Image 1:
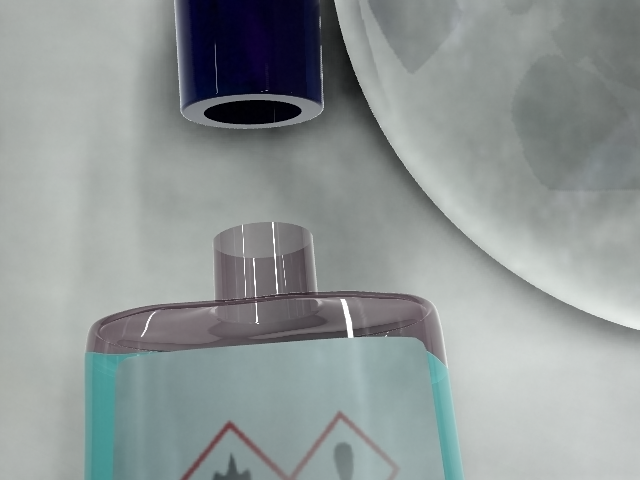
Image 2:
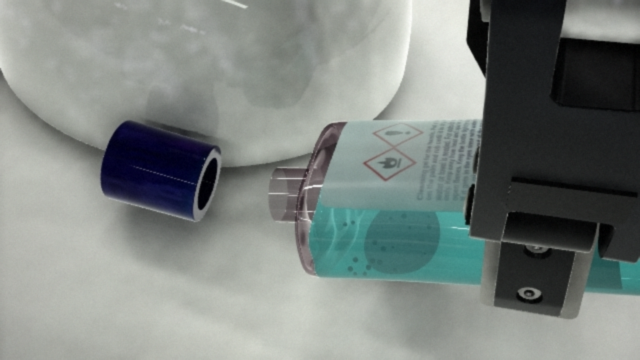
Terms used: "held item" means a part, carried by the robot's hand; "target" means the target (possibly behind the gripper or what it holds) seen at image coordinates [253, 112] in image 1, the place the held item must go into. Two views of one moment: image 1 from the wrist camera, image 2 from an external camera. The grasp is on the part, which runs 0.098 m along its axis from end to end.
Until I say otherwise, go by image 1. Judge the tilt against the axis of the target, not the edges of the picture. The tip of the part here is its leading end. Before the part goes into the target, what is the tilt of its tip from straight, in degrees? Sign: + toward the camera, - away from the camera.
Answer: -17°

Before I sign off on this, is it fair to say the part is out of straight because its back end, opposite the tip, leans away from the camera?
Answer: No

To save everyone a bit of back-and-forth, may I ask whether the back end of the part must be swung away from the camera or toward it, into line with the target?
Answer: Away

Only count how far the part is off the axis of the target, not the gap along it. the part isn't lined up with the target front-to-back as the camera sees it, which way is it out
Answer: forward, toward the camera

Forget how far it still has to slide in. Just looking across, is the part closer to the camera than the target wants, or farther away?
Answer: closer

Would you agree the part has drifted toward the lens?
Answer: Yes
